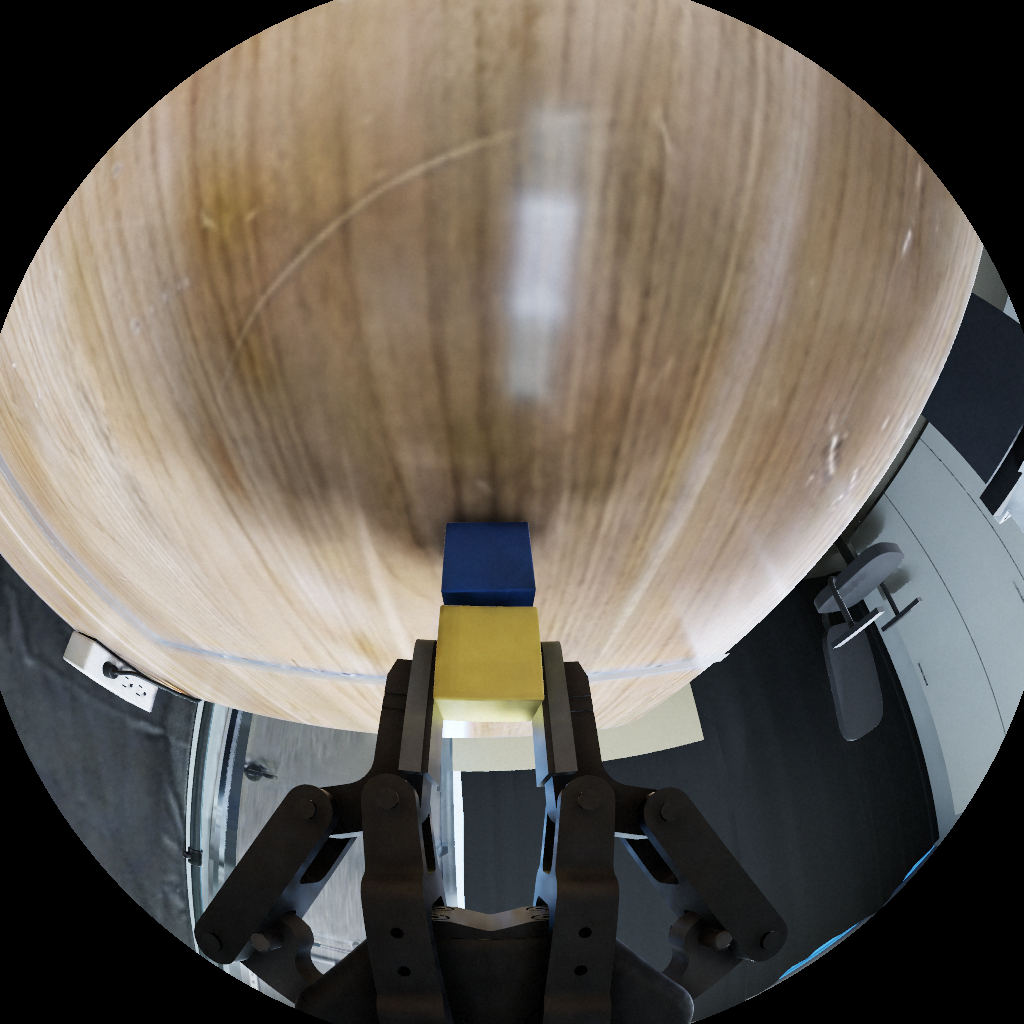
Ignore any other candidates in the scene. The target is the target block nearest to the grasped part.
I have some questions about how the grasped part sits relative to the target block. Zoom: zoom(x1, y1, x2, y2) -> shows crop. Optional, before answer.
zoom(390, 560, 590, 760)
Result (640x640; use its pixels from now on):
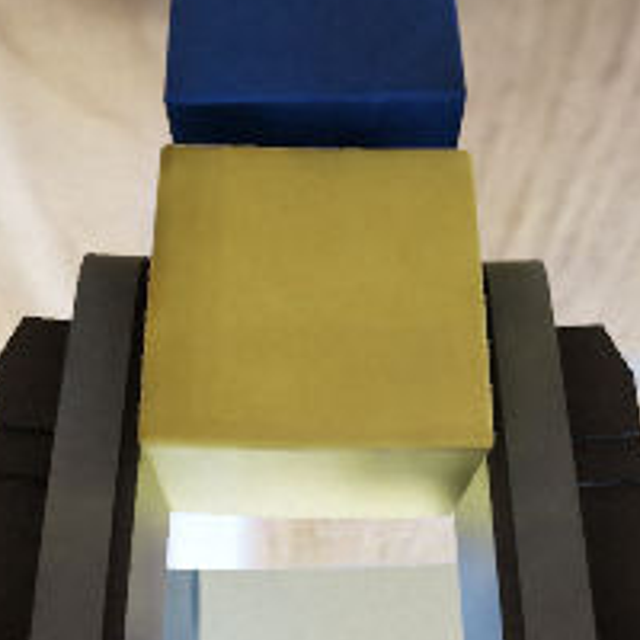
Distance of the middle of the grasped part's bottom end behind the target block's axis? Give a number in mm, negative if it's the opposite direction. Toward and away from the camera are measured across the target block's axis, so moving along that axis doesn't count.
2.6
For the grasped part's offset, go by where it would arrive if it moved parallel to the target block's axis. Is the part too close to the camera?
No.
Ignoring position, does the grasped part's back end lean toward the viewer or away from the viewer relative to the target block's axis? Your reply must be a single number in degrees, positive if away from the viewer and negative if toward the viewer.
0.6
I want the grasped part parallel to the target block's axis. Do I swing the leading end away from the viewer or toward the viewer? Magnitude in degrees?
away, 0.6°
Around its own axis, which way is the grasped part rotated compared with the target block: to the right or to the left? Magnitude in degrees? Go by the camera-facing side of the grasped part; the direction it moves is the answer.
right, 1.5°
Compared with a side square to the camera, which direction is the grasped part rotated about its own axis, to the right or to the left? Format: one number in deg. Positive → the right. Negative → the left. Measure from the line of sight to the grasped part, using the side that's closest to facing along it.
1.0
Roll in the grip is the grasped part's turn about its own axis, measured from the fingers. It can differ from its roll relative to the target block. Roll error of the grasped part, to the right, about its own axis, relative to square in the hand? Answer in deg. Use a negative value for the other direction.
0.8
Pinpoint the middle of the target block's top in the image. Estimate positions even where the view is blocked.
(316, 174)
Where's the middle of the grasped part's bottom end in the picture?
(314, 214)
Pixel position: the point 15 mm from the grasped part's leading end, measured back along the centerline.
(313, 368)
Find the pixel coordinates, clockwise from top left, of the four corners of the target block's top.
(160, 101), (470, 96), (445, 230), (188, 235)
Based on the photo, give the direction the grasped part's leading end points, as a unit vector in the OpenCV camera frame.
[-0.03, -0.72, 0.69]
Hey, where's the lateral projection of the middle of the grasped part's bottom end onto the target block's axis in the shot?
(317, 201)
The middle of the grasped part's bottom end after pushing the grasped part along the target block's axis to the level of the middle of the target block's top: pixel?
(313, 187)
